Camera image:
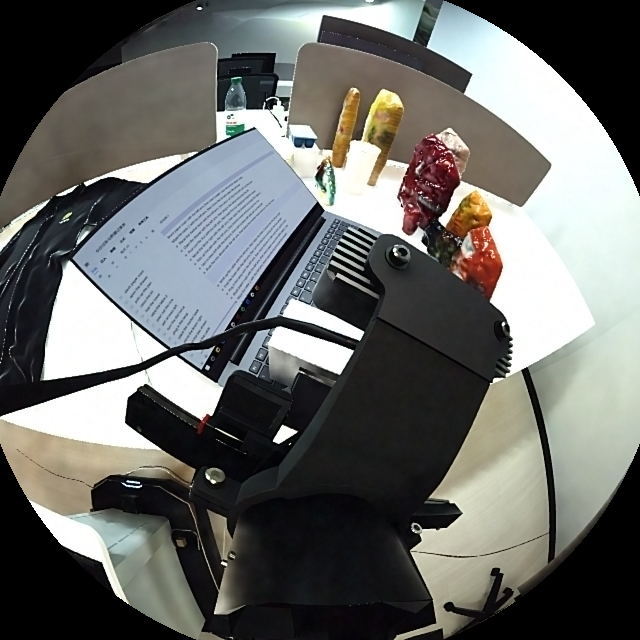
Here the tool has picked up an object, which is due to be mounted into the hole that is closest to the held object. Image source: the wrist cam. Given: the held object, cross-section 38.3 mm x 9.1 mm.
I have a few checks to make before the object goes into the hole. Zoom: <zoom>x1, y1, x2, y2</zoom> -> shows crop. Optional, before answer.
<zoom>250, 340, 370, 460</zoom>
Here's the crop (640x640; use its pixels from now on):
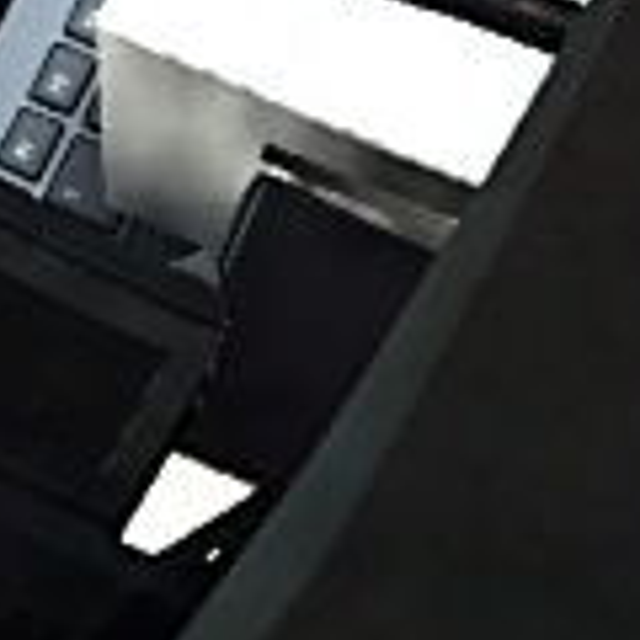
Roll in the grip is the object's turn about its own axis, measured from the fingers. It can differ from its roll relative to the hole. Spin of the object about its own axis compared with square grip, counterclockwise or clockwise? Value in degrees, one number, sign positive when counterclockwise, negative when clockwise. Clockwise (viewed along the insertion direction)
-0.5
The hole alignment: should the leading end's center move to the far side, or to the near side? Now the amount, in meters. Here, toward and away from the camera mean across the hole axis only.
Can't tell exactly from this view: somewhere between 0.0030 m to the near side and 0.0080 m to the far side. A closer look or another angle would help.
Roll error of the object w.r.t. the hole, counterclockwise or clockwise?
Clockwise
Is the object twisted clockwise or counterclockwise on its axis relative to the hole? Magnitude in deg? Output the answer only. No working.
8.5° clockwise
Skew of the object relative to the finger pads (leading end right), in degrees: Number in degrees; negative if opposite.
-0.3
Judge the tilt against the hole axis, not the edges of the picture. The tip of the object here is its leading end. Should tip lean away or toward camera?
toward
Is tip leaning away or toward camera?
away
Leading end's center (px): [372, 233]
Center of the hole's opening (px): [384, 202]
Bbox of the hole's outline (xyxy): [258, 141, 515, 257]
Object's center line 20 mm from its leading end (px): [325, 358]
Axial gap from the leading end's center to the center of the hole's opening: 0.0064 m
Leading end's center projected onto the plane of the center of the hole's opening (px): [387, 193]
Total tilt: 6.8°
